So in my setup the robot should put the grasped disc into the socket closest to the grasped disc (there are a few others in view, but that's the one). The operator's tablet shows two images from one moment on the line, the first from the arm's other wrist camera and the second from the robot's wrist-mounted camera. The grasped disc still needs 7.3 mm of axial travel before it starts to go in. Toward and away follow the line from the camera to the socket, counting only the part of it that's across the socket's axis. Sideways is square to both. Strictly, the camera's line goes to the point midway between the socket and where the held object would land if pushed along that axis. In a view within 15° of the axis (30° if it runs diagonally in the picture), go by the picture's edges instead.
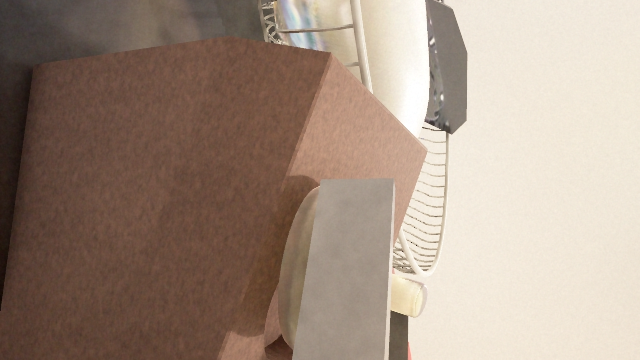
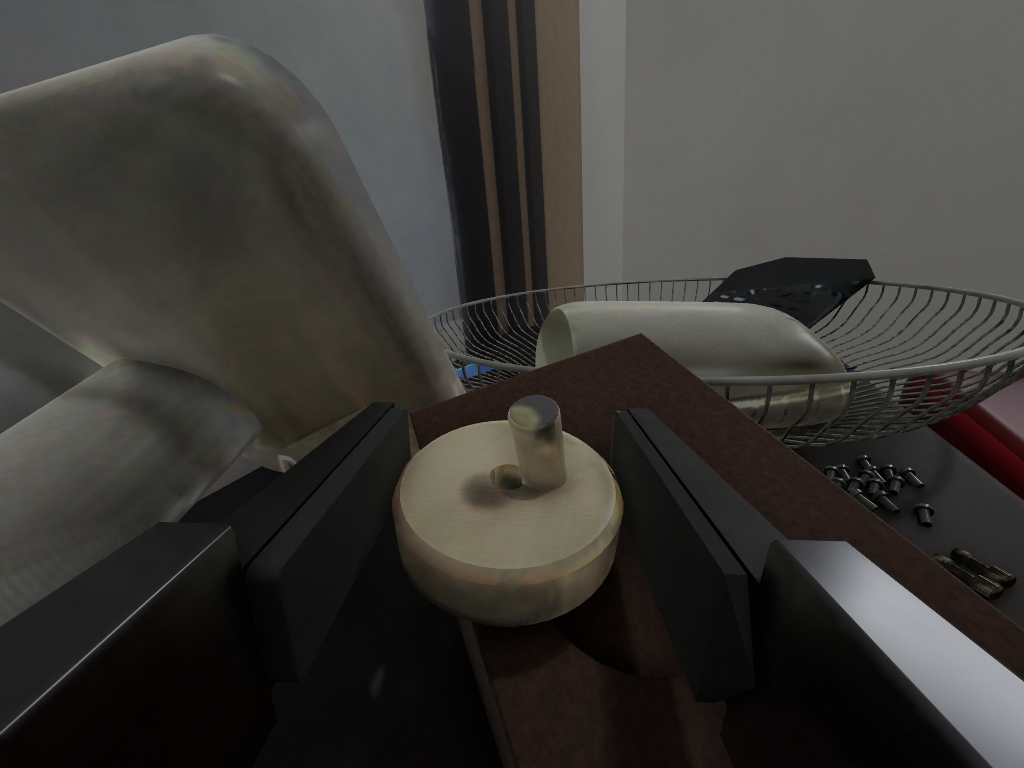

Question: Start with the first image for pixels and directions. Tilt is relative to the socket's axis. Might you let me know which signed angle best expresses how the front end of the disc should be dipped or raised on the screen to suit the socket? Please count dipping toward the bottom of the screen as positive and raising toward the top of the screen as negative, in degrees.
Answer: -12°
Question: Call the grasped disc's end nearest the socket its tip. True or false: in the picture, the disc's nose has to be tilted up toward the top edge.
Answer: True
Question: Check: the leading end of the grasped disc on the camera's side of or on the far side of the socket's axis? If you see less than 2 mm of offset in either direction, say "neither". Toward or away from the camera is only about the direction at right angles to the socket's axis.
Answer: Camera's side
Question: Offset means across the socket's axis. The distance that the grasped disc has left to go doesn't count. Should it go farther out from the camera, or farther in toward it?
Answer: Farther out from the camera, 22.7 mm.
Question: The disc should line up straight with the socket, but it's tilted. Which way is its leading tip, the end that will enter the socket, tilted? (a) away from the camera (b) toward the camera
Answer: b
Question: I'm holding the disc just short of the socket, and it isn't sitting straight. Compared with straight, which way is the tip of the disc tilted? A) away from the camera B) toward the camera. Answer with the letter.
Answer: B
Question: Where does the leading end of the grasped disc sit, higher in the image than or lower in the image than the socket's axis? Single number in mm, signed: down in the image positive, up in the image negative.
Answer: -8.2
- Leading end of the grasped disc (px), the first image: [310, 265]
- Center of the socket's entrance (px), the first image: [311, 300]
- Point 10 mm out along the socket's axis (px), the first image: [341, 314]
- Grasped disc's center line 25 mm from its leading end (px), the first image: [411, 283]
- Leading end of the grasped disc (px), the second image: [507, 525]
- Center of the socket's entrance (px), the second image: [630, 548]
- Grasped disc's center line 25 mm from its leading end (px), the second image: [508, 416]
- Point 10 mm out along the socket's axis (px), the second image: [636, 522]
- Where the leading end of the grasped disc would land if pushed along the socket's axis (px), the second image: [511, 543]
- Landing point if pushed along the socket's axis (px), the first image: [287, 255]
